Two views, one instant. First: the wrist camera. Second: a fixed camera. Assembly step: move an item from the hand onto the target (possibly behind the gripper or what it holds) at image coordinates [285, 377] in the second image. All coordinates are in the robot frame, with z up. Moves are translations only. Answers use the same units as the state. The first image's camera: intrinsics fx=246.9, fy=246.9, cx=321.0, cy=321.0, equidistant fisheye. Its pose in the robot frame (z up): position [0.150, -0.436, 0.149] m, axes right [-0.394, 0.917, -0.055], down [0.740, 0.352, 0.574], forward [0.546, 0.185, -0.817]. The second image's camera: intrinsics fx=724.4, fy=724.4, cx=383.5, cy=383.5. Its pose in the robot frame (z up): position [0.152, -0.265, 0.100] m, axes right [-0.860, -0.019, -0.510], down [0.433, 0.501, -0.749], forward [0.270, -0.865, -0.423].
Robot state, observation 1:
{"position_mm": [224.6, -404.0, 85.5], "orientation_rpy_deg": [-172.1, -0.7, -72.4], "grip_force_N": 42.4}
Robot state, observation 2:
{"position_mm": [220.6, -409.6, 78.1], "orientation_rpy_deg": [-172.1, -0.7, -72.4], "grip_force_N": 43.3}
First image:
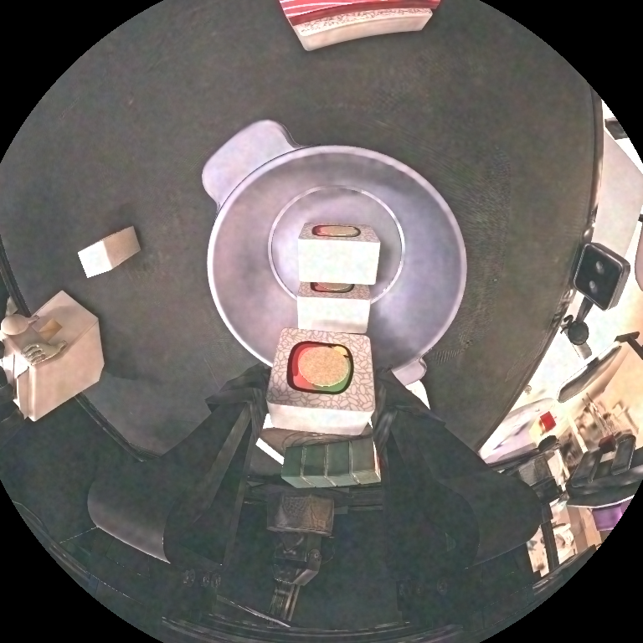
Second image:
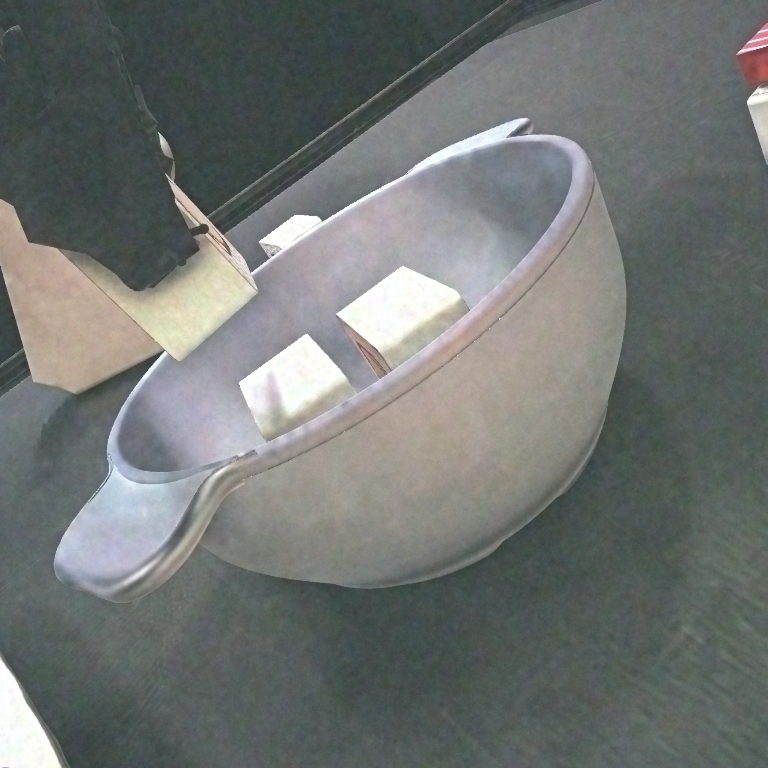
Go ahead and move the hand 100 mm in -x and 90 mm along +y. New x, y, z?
[120.6, -319.6, 78.1]
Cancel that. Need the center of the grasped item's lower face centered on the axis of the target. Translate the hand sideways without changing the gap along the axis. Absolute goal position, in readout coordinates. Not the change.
[227.4, -403.0, 78.1]
